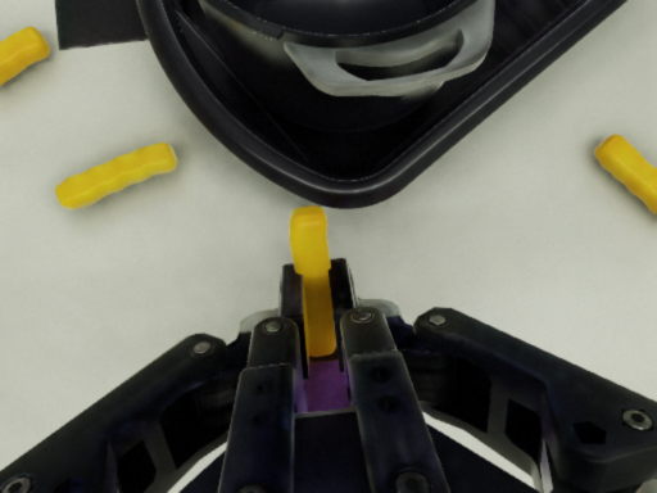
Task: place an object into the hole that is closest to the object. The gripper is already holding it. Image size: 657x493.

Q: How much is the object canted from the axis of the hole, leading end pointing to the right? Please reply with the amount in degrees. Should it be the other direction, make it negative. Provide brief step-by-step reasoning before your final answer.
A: Leading end at (320, 350)
50 mm back along its center line: (307, 221)
If it were straight, that would be at (308, 221)
The difference has a component of 0.8 px to the left
At about 3.14 px/mm, that's 0.8 / 3.14 = 0.3 mm
Its tail end leans asin(0.3 / 50) = 0° that way
=> 0
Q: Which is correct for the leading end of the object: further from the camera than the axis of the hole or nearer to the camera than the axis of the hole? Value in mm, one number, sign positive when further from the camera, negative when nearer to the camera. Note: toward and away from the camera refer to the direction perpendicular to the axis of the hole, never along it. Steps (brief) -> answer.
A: Leading end at (320, 350), hole at (324, 349)
Gap along the axis ≈ 2.8 mm
Pushed straight in, it lands at (321, 356)
Its miss has a component of 7.2 px nearer to the camera
Scale that way ≈ 1.65 px/mm
Offset = 7.2 / 1.65 = 4.4 mm
=> -4.4
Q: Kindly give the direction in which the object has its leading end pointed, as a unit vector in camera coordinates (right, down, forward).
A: [0.07, 0.91, 0.42]
